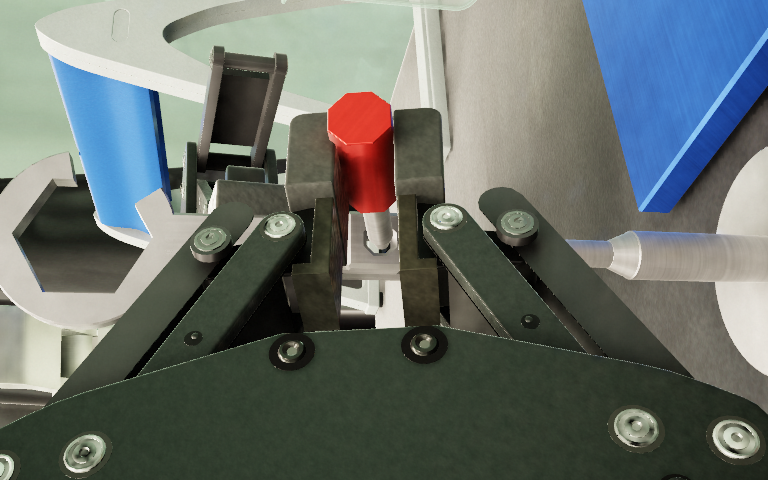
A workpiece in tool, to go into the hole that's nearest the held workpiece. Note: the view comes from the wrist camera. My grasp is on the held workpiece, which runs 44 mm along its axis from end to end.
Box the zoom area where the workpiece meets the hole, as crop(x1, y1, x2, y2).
crop(340, 160, 470, 290)
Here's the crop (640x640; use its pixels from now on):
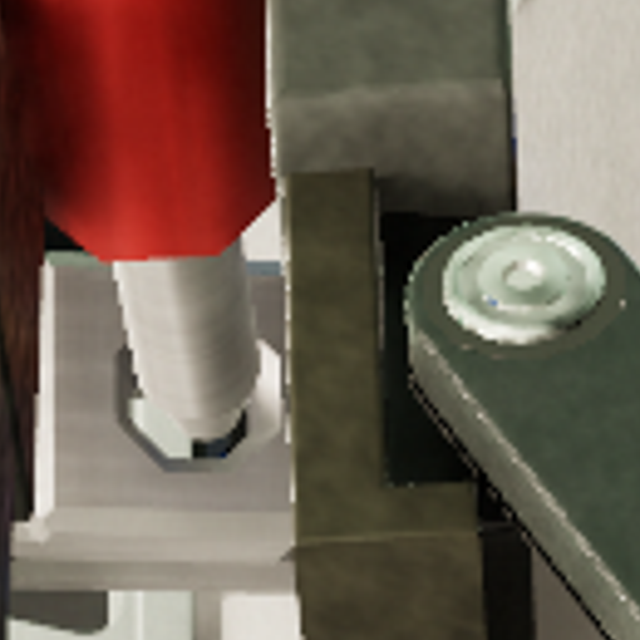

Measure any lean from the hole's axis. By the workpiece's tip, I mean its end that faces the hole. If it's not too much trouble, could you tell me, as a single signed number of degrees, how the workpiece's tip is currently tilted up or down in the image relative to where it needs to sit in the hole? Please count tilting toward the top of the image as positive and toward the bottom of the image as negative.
-13°

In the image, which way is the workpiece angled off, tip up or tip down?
Tip down

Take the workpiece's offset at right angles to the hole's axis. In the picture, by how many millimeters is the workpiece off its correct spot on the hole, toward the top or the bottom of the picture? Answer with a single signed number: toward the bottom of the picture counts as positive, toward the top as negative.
+1.5 mm

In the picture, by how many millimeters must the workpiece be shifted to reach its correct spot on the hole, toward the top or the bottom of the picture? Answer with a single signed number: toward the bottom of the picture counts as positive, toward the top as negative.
-1.5 mm

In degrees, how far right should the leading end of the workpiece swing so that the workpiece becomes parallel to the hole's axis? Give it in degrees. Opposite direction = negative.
-16

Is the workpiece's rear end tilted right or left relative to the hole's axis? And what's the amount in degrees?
left, 16°
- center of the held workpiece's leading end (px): [207, 413]
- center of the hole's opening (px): [197, 391]
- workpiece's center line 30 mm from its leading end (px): [136, 20]
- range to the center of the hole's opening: 17.3 cm
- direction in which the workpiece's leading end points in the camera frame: [0.08, 0.46, 0.89]
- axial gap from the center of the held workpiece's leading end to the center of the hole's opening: 2.4 mm
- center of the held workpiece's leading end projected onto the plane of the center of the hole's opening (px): [196, 426]
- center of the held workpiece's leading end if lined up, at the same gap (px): [208, 377]
